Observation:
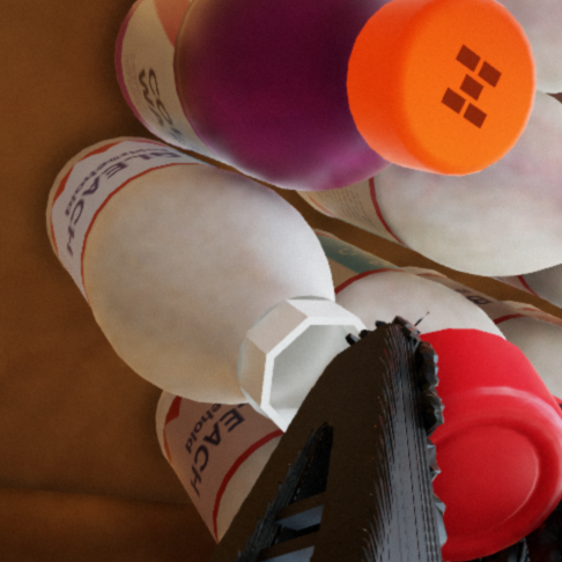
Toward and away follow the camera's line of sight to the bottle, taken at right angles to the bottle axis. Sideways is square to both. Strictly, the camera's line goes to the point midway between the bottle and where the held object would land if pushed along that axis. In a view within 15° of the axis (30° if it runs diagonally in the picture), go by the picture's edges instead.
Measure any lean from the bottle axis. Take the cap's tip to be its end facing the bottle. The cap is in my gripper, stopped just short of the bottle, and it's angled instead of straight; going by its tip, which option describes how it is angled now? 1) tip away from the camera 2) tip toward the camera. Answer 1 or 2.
1

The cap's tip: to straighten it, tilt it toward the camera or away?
Toward, by 3°.

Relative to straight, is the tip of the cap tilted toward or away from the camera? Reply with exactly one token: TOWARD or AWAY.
AWAY

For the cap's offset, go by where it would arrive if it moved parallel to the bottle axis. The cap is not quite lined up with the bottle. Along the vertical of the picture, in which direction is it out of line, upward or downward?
Upward

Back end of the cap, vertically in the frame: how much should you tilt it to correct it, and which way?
18°, up

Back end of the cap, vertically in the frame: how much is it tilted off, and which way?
18°, down

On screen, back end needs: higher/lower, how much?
Higher, 18°
